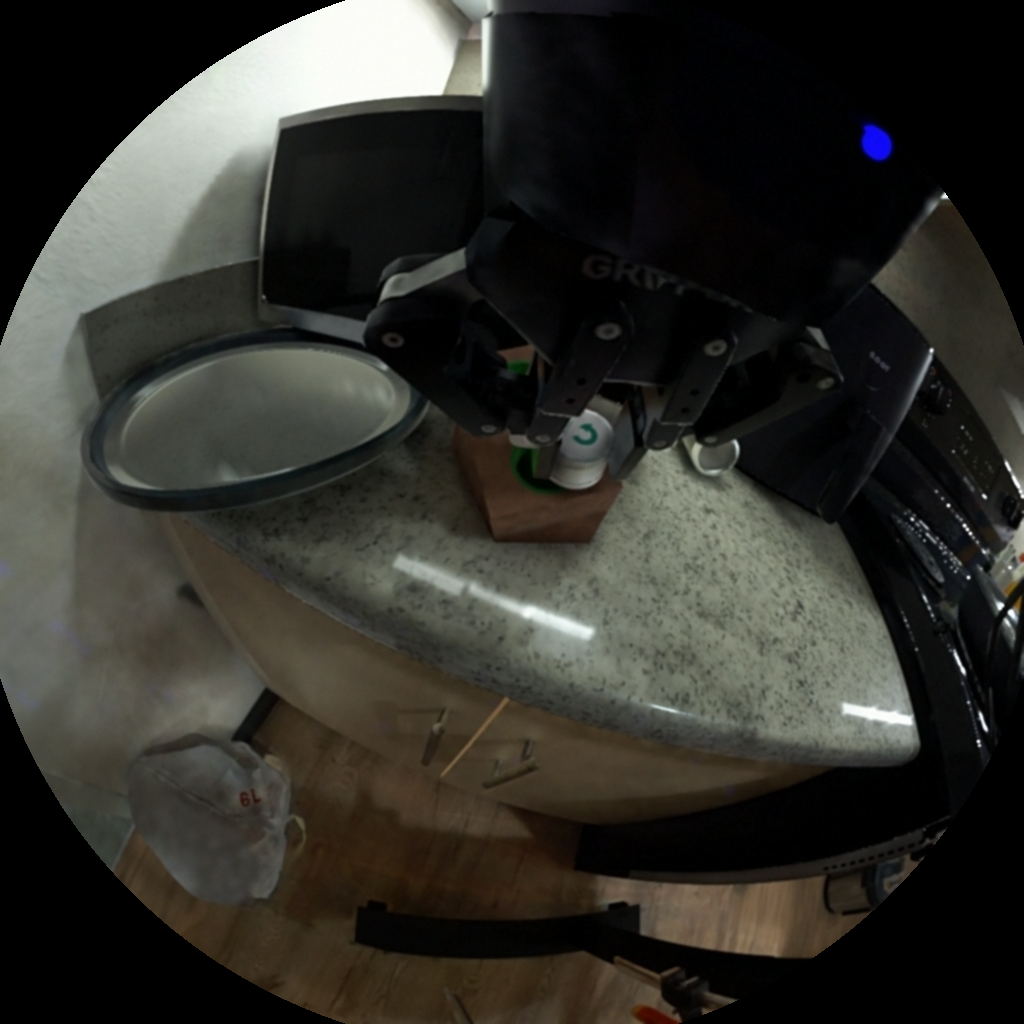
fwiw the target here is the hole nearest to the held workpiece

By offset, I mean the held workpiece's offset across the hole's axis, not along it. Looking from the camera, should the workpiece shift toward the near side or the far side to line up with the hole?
Far side

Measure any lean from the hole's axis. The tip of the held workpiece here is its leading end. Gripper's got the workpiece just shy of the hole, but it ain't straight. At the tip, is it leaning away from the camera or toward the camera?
Toward

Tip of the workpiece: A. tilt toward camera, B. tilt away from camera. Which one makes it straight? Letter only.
B

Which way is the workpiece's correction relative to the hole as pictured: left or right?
Left

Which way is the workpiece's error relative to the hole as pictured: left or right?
Right

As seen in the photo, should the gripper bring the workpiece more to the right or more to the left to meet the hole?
It should bring it more to the left.
